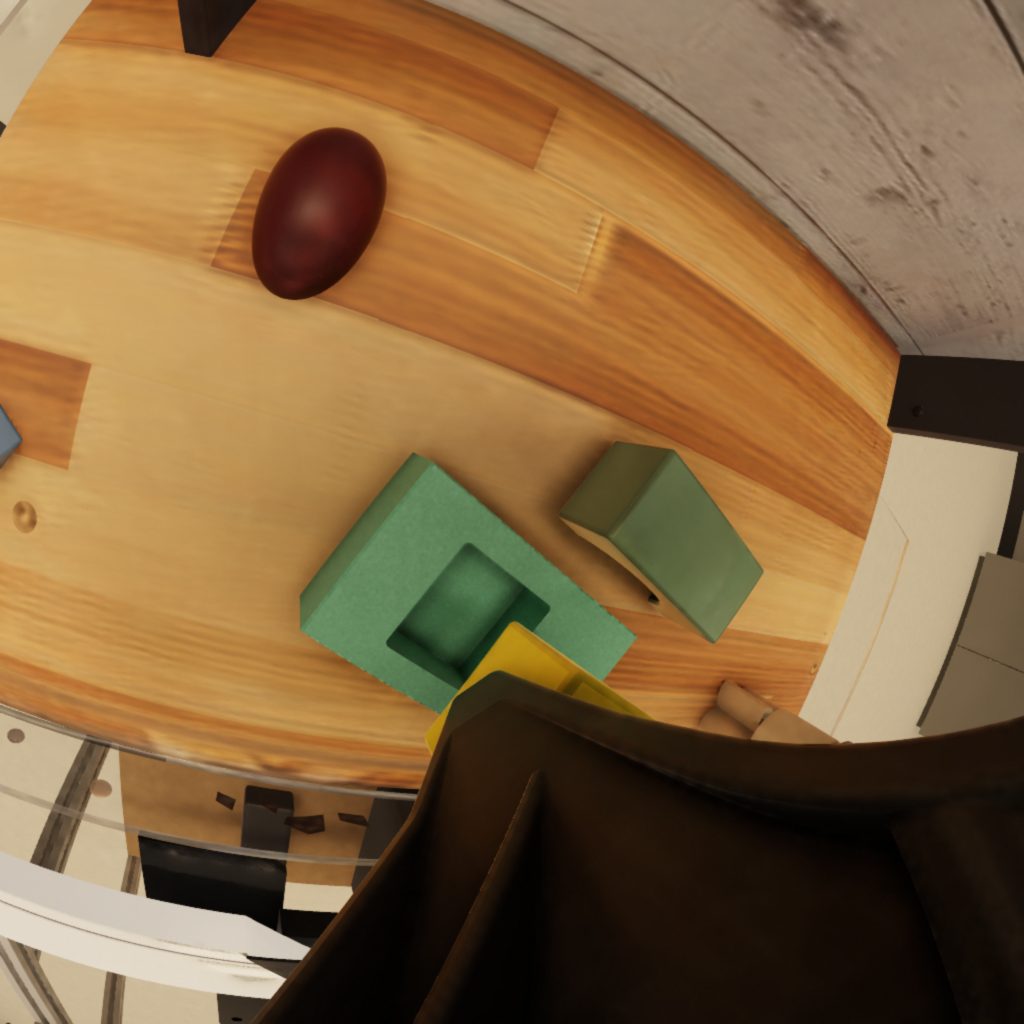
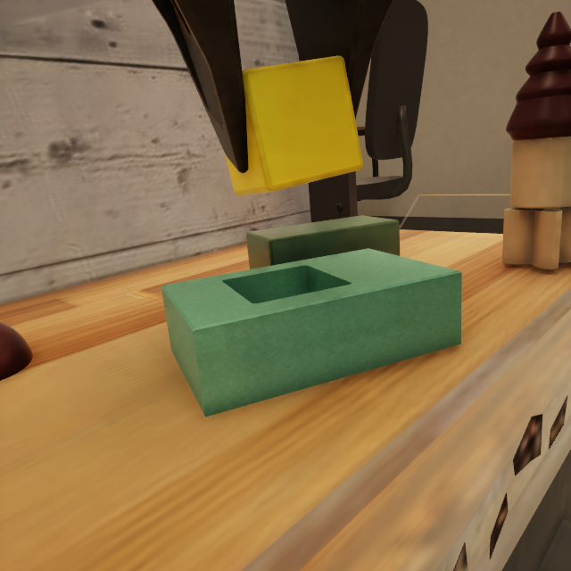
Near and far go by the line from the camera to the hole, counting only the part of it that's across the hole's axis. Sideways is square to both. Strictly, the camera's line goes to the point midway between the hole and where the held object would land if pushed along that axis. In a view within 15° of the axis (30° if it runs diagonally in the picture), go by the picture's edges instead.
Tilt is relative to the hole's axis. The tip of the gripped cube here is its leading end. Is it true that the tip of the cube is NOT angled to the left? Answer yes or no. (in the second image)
yes
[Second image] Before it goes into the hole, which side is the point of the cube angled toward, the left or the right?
It's angled toward the right.
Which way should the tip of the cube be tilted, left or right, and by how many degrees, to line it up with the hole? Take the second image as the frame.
Left, 8 degrees
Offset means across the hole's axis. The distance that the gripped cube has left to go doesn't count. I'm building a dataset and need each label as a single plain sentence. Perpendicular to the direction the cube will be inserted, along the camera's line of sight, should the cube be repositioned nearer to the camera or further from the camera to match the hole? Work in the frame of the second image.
It should be repositioned further from the camera.
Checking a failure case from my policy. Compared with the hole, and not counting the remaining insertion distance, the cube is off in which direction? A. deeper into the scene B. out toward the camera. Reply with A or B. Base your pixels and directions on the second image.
B
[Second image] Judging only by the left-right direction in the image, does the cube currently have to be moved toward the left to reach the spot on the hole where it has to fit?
Yes
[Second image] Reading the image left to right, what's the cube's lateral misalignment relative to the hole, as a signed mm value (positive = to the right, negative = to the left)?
+6.3 mm
